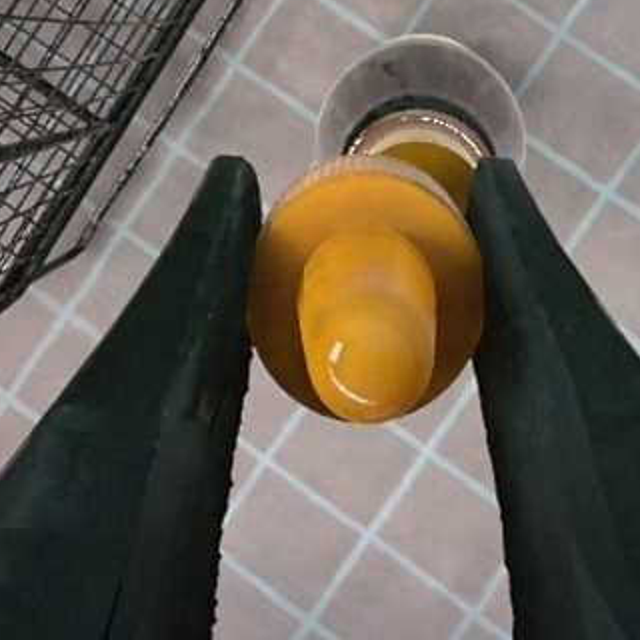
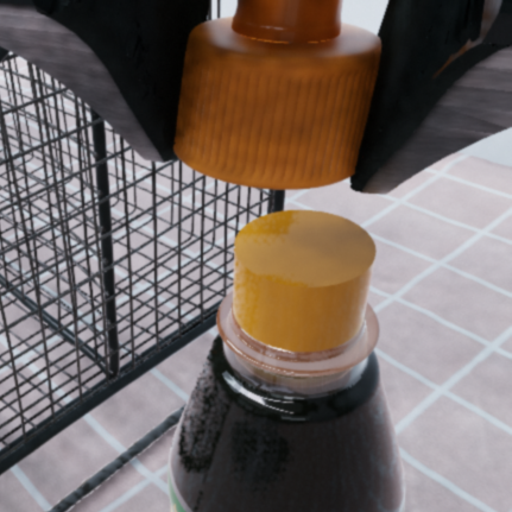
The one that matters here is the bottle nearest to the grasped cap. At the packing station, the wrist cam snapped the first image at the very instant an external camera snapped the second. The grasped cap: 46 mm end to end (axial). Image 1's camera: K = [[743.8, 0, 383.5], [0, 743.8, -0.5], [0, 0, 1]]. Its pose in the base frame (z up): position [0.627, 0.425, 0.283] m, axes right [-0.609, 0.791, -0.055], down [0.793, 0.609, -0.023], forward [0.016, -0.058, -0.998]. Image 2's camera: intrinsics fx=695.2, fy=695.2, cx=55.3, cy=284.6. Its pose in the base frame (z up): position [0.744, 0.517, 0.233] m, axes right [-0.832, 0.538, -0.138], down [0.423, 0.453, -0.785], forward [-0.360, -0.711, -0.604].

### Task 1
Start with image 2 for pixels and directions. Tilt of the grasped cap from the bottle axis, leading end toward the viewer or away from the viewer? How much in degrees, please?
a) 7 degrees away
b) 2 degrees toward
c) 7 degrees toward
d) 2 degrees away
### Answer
c

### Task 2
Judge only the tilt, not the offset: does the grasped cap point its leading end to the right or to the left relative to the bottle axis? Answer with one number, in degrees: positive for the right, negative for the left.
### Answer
-6

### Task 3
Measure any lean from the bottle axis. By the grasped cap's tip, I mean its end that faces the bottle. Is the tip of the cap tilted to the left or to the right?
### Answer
The tip is tilted to the left.

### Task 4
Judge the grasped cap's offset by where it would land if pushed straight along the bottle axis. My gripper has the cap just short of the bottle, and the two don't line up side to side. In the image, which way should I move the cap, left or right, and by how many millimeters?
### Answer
Right, 8 mm

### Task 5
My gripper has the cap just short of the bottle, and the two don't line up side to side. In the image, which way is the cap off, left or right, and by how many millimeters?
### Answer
Left, 8 mm
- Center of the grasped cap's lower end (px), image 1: (363, 262)
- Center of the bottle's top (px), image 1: (417, 214)
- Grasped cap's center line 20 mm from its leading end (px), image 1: (365, 297)
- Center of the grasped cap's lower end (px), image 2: (264, 151)
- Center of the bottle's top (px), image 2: (302, 245)
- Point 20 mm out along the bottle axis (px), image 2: (311, 150)
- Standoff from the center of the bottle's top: 2.0 cm
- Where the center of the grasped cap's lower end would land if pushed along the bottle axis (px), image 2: (259, 248)
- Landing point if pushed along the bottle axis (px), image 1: (373, 224)

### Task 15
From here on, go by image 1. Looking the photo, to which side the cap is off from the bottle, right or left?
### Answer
Left

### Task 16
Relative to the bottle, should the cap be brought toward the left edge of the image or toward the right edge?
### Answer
It should be brought toward the right edge.
